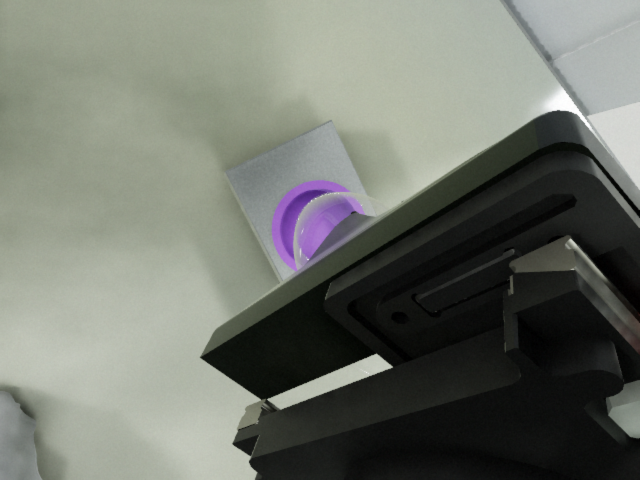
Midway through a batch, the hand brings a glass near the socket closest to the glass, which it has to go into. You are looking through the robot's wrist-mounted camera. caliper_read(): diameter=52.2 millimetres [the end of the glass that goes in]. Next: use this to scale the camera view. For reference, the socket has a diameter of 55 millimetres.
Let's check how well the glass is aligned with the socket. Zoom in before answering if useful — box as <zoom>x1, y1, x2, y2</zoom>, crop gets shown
<zoom>210, 140, 380, 310</zoom>
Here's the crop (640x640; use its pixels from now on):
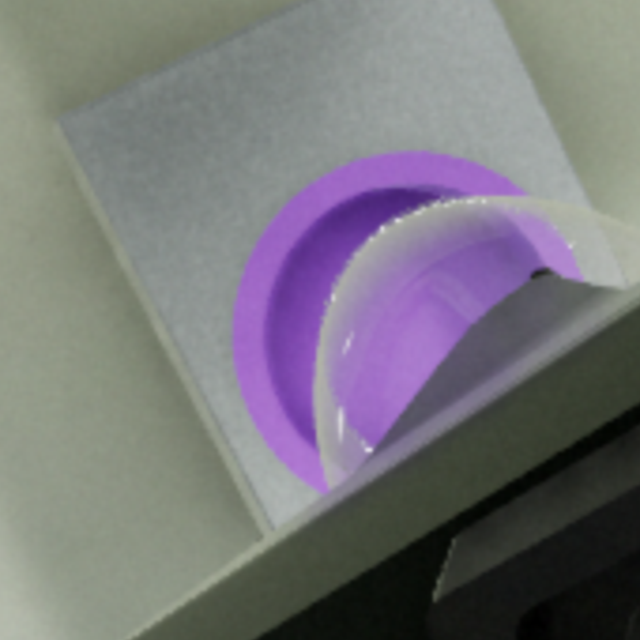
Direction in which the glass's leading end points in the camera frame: [-0.18, -0.25, 0.95]
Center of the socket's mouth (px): [415, 335]
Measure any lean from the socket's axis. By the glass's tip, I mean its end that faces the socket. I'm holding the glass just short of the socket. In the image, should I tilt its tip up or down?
Down
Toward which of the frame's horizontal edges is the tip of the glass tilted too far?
Toward the top edge
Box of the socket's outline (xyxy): [264, 184, 560, 486]
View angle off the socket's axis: 12°
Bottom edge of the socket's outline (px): [415, 487]
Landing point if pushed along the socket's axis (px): [415, 335]
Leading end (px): [465, 342]
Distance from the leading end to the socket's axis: 0.0000 m
